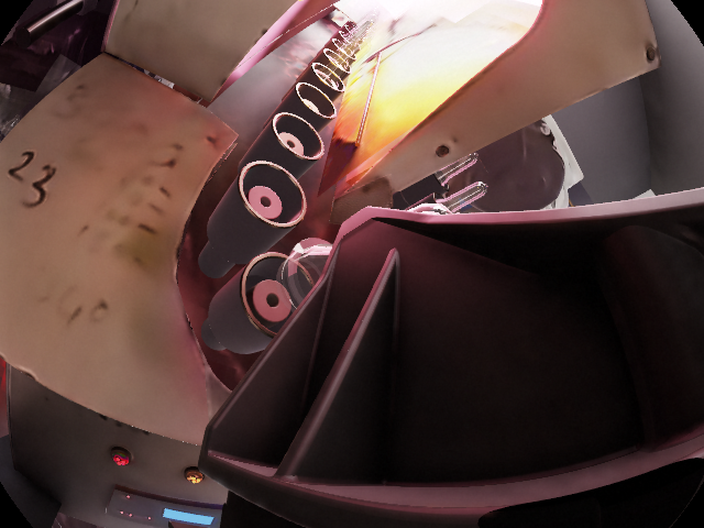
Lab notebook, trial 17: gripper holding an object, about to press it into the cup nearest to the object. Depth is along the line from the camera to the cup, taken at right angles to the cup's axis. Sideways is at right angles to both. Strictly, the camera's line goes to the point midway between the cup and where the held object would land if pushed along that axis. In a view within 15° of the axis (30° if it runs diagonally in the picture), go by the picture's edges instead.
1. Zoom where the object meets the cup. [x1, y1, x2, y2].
[210, 200, 380, 370]
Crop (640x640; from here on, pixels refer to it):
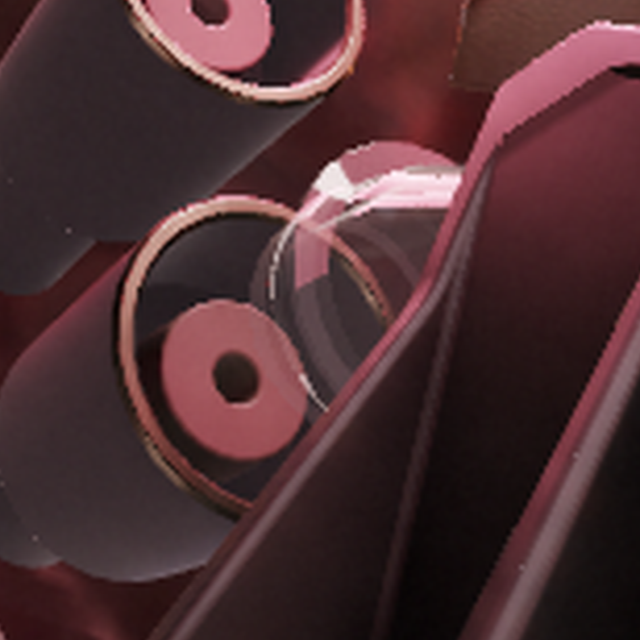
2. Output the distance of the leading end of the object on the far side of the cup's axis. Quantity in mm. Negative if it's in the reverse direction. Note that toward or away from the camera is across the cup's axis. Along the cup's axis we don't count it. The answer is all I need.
5.1
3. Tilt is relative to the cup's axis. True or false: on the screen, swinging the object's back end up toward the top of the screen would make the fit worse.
False
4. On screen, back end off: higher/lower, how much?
Lower, 4.0°
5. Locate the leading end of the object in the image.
[348, 323]
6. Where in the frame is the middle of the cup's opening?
[275, 356]
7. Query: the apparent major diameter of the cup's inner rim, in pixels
306 px
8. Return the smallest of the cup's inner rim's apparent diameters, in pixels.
243 px
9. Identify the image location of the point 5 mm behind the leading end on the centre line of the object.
[376, 311]
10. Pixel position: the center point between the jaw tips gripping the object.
[621, 115]
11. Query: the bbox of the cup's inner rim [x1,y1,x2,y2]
[136, 215, 398, 507]
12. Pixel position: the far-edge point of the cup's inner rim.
[374, 300]
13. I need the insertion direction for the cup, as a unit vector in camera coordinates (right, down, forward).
[-0.68, 0.37, 0.63]
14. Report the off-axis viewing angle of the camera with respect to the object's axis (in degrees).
38.6°
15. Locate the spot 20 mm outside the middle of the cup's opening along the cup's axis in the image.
[380, 295]
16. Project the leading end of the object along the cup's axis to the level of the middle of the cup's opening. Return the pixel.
[311, 345]
